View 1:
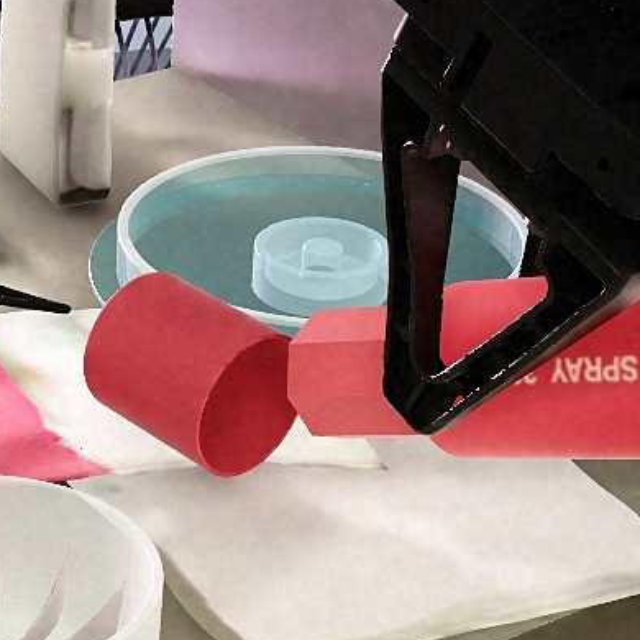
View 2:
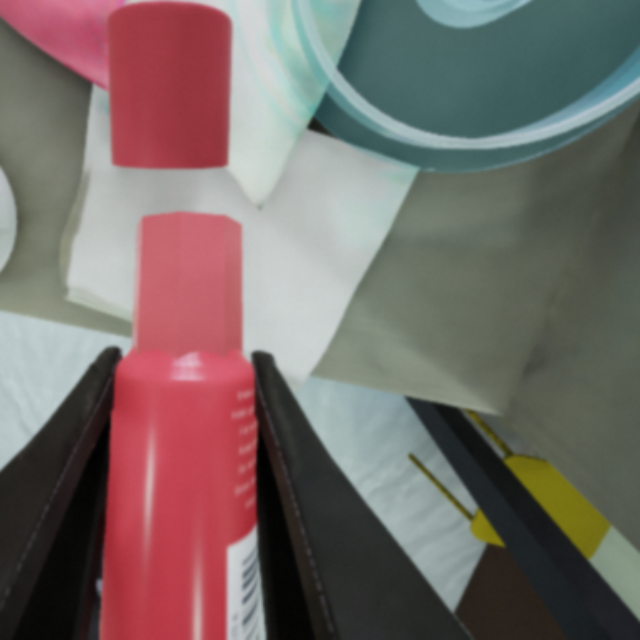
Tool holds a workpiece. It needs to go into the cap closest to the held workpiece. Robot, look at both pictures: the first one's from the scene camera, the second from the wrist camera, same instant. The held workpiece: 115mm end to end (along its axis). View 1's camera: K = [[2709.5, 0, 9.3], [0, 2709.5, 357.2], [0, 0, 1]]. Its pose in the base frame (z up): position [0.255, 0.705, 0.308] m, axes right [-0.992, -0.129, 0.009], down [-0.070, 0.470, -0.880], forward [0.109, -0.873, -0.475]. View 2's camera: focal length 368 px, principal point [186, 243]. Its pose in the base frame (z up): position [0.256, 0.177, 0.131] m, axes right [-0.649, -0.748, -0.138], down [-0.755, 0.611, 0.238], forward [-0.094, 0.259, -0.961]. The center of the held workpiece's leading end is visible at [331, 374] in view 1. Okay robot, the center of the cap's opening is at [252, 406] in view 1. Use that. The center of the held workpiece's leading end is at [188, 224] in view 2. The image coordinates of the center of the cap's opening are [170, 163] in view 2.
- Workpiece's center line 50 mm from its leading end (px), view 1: [517, 368]
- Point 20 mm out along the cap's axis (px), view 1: [320, 445]
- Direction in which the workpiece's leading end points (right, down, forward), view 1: [-0.64, 0.03, 0.77]
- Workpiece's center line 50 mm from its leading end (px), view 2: [184, 422]
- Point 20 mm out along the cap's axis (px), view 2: [170, 230]
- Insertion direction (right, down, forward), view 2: [0.01, -0.96, -0.28]
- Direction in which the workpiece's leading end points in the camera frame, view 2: [0.02, -0.99, 0.17]
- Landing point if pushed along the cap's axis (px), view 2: [189, 167]
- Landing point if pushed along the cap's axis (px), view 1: [280, 346]
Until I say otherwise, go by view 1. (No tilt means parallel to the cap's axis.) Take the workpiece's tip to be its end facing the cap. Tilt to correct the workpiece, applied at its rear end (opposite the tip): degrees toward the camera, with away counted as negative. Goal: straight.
-14.4°
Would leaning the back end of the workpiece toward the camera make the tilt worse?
Yes
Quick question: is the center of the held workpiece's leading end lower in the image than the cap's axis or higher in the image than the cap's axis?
Higher
